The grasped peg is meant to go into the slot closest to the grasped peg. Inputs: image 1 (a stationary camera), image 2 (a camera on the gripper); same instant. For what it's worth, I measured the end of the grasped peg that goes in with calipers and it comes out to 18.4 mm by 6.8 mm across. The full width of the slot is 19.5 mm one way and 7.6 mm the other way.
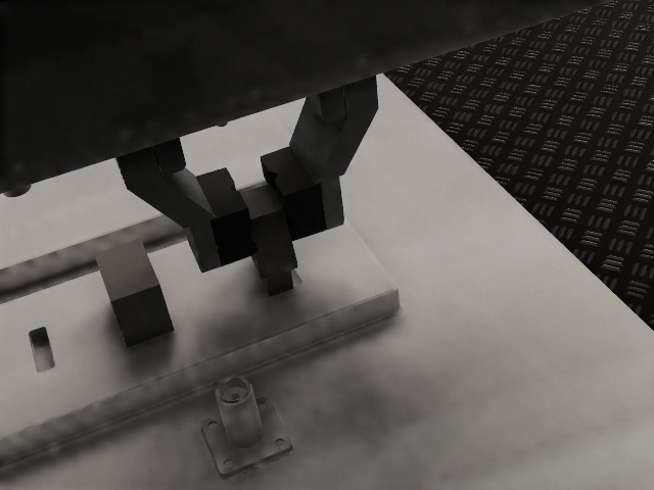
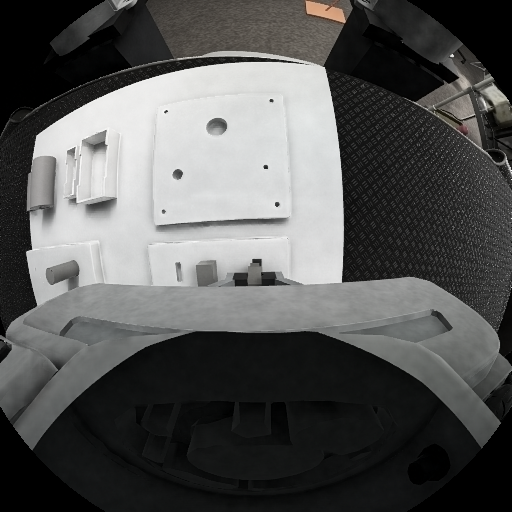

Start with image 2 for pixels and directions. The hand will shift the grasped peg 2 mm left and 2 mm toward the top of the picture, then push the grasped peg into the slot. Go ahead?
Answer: No. That move goes the wrong way. Tilt the grasped peg's back end 10 degrees toward the top of the picture, pivoting on its leading end. Roll it 3 degrees counterclockwise, as seen from its back end. Move the grasped peg 2 mm right and 2 mm toward the top of the picture. Then slide it straight in.

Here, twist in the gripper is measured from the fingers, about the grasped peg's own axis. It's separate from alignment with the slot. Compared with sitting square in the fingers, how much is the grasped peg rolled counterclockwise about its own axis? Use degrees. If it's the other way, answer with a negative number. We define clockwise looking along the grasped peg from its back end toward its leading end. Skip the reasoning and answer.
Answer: -2
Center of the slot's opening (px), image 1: [276, 266]
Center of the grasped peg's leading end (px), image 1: [270, 267]
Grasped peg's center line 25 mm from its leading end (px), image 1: [259, 203]
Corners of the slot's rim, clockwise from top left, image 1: [252, 251], [277, 242], [302, 282], [276, 292]
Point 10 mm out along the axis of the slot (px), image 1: [271, 238]
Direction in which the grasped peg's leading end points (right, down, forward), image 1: [0.06, 0.66, 0.75]
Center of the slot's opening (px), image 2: [257, 271]
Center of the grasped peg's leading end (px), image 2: [254, 273]
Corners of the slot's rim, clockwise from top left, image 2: [252, 258], [261, 258], [262, 282], [253, 283]
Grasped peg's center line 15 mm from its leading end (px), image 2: [254, 283]
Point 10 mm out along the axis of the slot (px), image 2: [257, 274]
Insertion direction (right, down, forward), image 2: [-0.02, -0.18, 0.98]
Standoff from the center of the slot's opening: 2 mm
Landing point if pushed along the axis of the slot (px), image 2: [254, 273]
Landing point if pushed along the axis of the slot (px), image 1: [271, 273]
